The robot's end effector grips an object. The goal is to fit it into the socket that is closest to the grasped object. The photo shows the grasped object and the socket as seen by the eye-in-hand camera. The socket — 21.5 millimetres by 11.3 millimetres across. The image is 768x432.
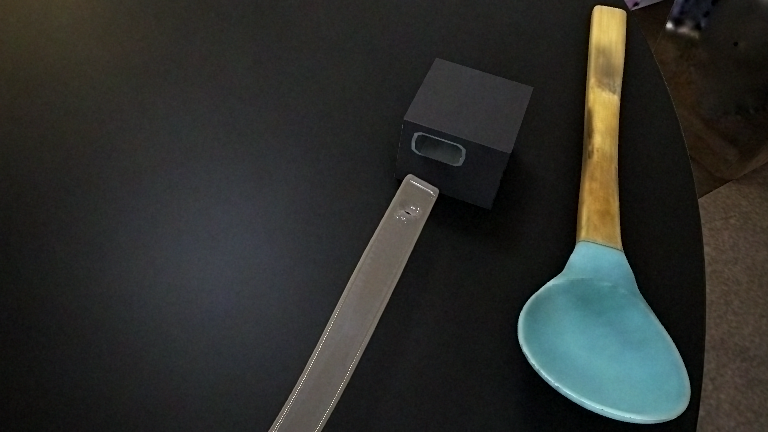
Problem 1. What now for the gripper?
Tilt the object's tail end 2 degrees right and 6 degrees farther from the camera, pivoting on its leading end. Turn it 12 degrees counterclockwise, as seen from its tail end. Move the object 5.7 mm closer to the camera. Then push it straight in.
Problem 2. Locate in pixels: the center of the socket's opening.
(438,149)
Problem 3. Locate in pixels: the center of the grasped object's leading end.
(422,184)
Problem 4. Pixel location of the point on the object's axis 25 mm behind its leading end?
(403,220)
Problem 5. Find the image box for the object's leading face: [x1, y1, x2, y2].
[406, 172, 439, 195]
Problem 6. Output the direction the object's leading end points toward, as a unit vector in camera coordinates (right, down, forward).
[0.35, -0.62, 0.70]
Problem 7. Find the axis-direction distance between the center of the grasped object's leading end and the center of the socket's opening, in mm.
17.2
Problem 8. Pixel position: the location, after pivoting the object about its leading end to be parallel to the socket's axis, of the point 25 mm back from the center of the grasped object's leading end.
(403,225)
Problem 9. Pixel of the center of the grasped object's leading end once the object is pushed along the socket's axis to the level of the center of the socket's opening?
(434,158)
